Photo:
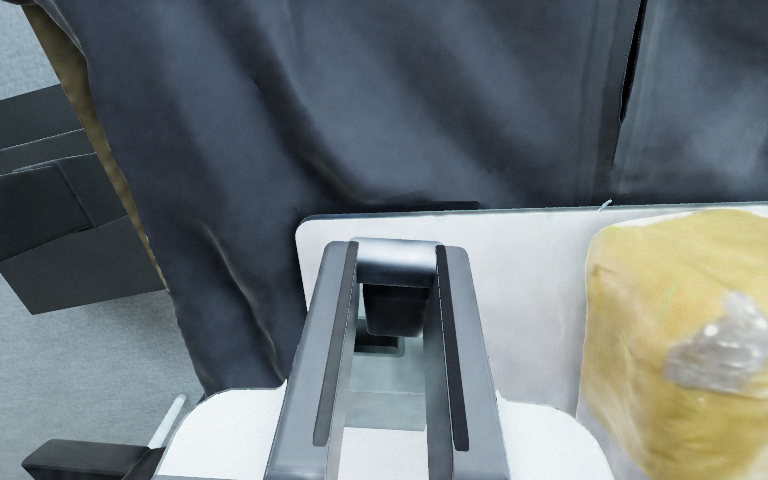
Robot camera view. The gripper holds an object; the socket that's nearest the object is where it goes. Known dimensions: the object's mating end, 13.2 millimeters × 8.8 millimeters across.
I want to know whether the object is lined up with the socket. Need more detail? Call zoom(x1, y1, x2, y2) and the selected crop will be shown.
zoom(270, 200, 510, 440)
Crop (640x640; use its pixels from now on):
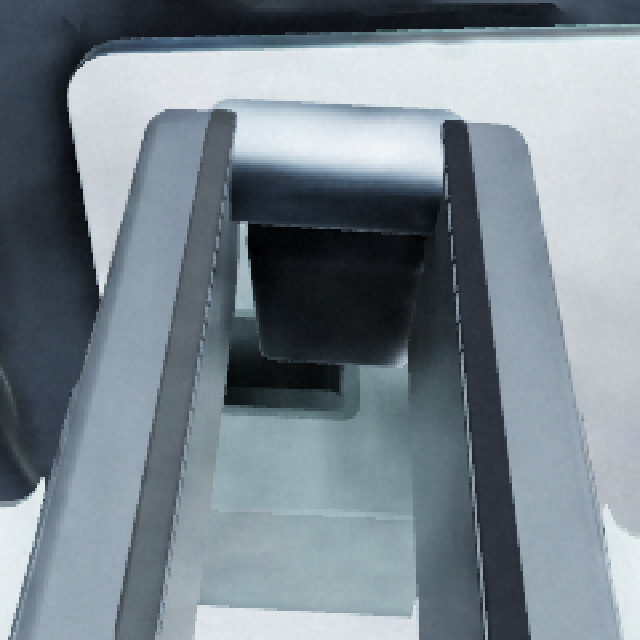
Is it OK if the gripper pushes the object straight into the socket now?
No. Move the object 5.7 mm left and 4.0 mm away from the camera. Then guide it straight in.
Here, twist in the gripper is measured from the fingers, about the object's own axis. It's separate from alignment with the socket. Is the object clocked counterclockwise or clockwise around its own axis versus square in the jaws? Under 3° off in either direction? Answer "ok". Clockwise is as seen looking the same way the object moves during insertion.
ok
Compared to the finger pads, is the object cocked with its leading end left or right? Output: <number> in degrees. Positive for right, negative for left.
3
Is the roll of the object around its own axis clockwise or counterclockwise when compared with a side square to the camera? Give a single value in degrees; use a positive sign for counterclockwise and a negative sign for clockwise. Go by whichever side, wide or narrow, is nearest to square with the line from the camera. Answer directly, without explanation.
-1
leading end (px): [334, 326]
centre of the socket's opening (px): [275, 361]
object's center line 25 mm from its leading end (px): [340, 135]
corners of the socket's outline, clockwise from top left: [211, 316], [347, 321], [345, 411], [197, 404]
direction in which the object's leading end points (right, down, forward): [0.01, 0.70, 0.71]
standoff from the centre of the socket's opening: 12.6 mm
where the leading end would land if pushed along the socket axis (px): [332, 397]
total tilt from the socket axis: 2°
